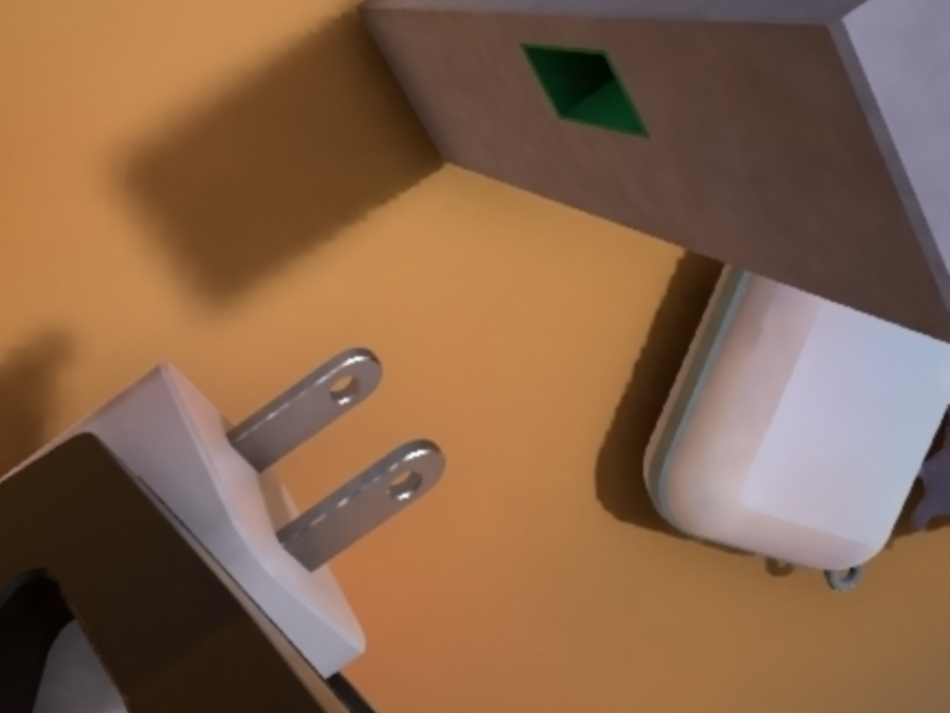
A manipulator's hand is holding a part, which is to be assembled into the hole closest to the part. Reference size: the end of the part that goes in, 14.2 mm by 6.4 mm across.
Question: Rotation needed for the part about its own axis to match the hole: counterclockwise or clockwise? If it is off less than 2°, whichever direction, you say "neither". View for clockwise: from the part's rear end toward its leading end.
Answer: Counterclockwise

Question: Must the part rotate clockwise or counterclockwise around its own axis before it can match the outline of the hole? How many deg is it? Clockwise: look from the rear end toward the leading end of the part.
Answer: Counterclockwise, 26°

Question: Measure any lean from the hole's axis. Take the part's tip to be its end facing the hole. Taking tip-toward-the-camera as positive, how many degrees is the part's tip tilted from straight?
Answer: 7 degrees

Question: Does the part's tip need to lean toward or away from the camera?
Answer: It needs to lean away from the camera.

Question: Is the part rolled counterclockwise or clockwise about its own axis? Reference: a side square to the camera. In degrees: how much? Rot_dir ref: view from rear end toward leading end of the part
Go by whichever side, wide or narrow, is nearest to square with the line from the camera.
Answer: Counterclockwise, 36°

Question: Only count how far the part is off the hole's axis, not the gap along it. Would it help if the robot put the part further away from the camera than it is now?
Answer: Yes

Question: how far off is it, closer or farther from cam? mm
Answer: closer, 6.7 mm

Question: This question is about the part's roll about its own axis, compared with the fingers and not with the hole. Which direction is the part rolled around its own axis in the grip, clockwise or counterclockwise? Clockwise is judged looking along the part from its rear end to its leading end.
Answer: Clockwise

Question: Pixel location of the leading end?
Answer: (408, 402)

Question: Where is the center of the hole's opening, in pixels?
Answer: (580, 87)

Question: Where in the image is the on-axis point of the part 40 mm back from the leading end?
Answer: (62, 644)

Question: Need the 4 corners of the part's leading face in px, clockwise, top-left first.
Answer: (364, 339), (384, 367), (455, 469), (435, 443)

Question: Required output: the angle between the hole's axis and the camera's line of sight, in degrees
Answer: 69°

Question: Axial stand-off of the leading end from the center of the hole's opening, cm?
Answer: 3.36 cm

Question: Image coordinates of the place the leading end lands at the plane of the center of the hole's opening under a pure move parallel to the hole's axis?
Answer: (697, 200)
